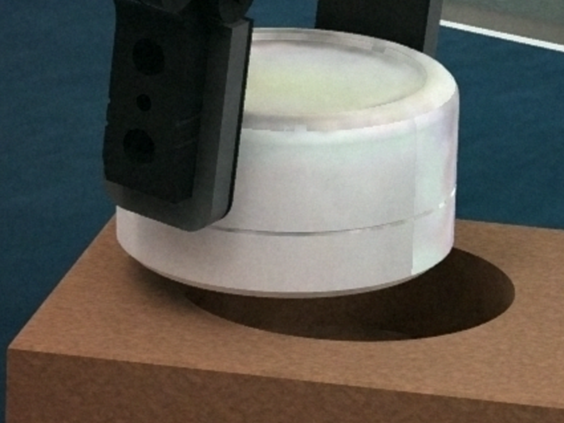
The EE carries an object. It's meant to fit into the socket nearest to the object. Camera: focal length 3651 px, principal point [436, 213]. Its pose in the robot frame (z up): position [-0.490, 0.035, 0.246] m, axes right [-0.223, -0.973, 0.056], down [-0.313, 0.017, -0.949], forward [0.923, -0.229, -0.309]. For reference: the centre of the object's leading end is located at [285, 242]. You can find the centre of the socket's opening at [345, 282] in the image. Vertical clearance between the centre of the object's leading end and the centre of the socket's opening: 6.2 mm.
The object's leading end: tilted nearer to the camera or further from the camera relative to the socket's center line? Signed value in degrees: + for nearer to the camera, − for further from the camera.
-1
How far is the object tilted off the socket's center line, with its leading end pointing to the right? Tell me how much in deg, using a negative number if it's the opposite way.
1
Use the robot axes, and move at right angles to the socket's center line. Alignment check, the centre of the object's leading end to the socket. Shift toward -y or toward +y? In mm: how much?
-y, 10.3 mm
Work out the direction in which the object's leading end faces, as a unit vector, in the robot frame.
[0.02, -0.02, -1.00]
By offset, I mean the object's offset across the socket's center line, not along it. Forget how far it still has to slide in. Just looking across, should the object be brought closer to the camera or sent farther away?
closer
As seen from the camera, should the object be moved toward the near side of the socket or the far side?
near
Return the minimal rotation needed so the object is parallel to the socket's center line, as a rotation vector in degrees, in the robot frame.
[1, 1, 0]
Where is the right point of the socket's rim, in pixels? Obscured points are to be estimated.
[515, 290]
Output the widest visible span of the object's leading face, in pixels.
332 px
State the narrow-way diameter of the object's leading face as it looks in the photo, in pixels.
112 px
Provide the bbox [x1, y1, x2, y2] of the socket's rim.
[175, 228, 514, 341]
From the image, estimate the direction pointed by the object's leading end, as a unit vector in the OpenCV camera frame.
[-0.04, 0.94, 0.33]
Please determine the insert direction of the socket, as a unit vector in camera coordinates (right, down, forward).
[-0.06, 0.95, 0.31]
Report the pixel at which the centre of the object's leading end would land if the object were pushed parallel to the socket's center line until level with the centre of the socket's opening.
[283, 275]
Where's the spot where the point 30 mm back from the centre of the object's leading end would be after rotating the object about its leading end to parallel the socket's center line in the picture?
[292, 79]
